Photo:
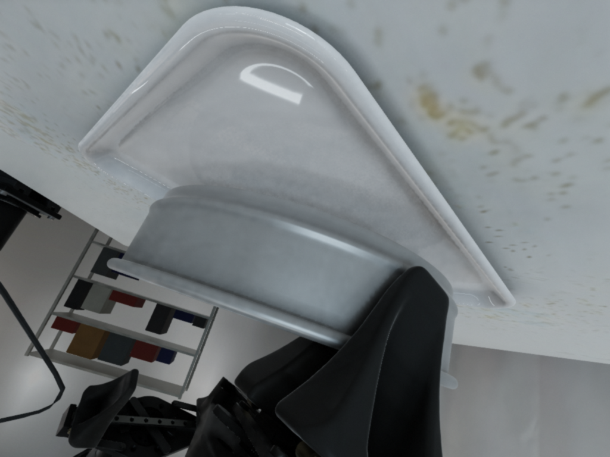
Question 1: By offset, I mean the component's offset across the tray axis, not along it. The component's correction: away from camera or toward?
Toward the camera.
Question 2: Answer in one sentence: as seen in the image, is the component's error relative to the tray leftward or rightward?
Its error is leftward.
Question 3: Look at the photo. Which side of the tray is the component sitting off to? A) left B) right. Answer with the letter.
A
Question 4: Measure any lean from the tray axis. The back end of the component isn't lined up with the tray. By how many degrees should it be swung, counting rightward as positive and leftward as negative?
+2°
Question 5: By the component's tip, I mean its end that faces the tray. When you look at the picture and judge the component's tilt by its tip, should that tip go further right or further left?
The tip should go further left.
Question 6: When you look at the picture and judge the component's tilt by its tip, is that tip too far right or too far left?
The tip is too far right.
